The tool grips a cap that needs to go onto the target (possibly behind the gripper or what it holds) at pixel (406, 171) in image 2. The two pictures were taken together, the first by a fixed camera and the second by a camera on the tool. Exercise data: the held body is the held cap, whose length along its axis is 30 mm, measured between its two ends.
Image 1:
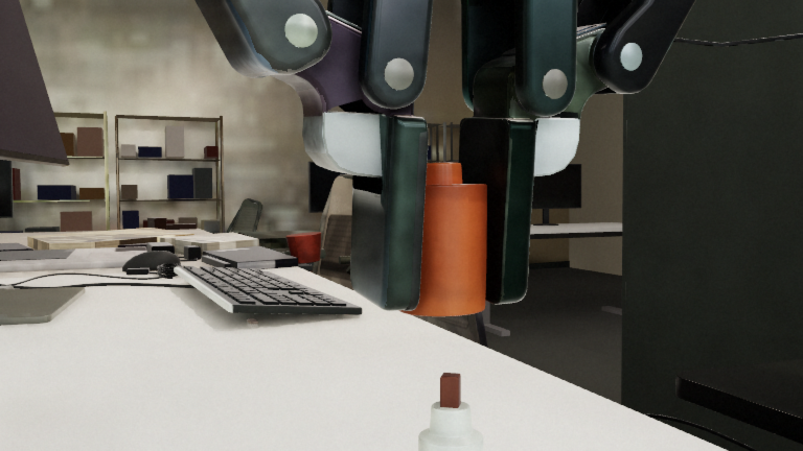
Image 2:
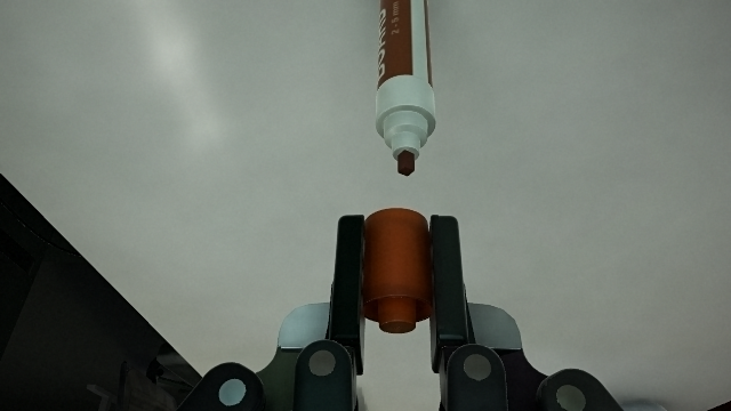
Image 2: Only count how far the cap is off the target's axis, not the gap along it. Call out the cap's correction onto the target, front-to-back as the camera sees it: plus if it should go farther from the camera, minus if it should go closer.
-10 mm
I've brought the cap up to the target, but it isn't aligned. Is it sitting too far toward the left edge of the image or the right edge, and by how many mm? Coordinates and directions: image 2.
The left edge, 3 mm
